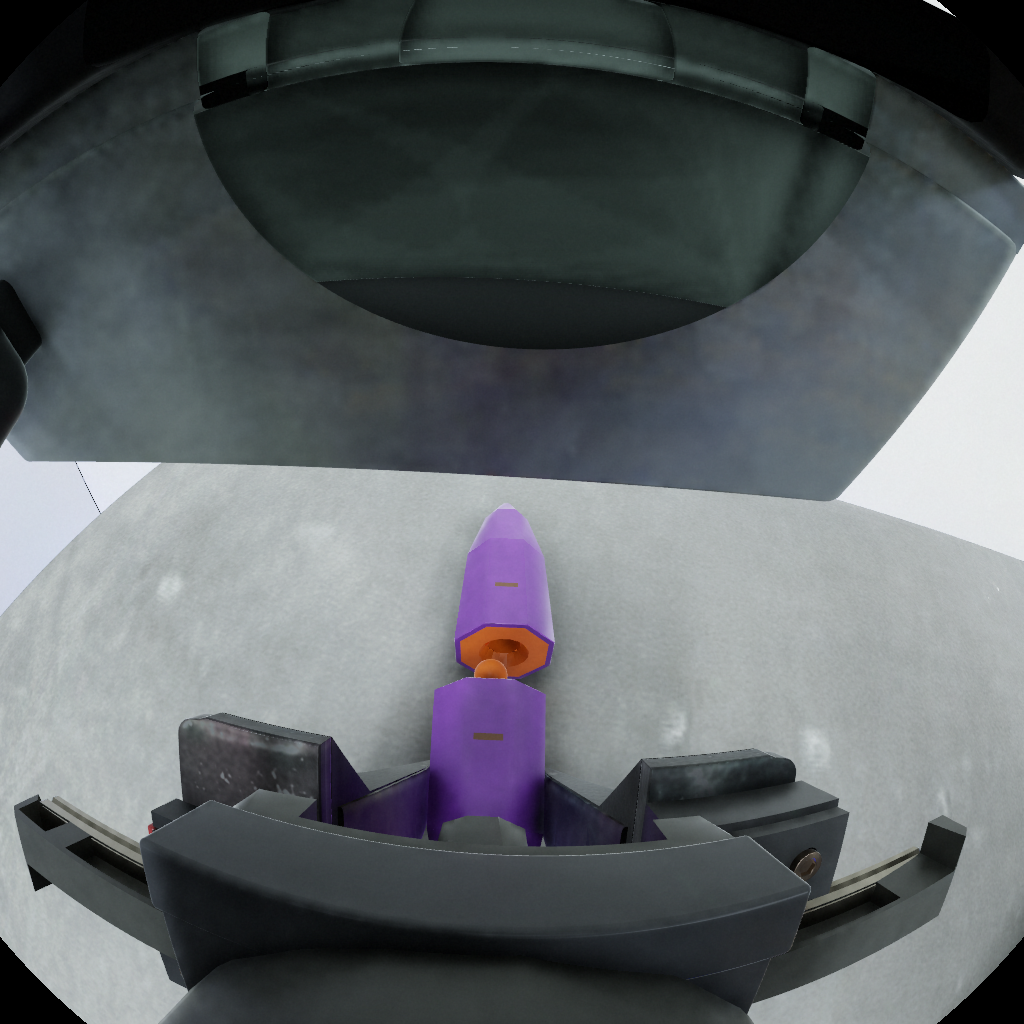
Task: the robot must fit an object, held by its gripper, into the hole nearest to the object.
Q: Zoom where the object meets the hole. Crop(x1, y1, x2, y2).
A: crop(380, 590, 570, 780)
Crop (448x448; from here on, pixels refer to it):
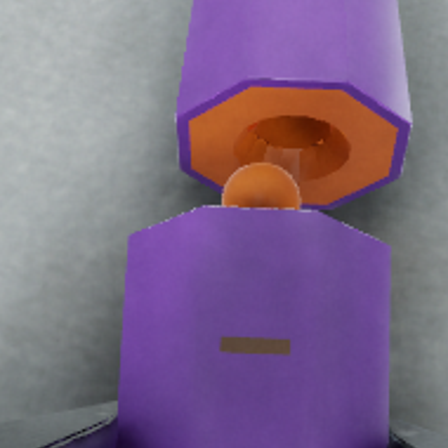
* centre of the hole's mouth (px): [292, 149]
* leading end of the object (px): [262, 167]
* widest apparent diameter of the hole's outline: 112 px
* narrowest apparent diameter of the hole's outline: 62 px
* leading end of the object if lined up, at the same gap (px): [291, 179]
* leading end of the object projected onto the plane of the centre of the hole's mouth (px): [263, 136]
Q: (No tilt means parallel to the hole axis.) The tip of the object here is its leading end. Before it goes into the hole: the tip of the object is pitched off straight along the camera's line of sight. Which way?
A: Toward the lens
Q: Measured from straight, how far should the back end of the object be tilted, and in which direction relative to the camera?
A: 4°, toward the camera
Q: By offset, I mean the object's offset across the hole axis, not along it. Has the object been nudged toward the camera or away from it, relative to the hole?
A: Toward it
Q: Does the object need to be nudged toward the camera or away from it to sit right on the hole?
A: Away from it
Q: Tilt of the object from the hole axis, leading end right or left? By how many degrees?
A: 0°
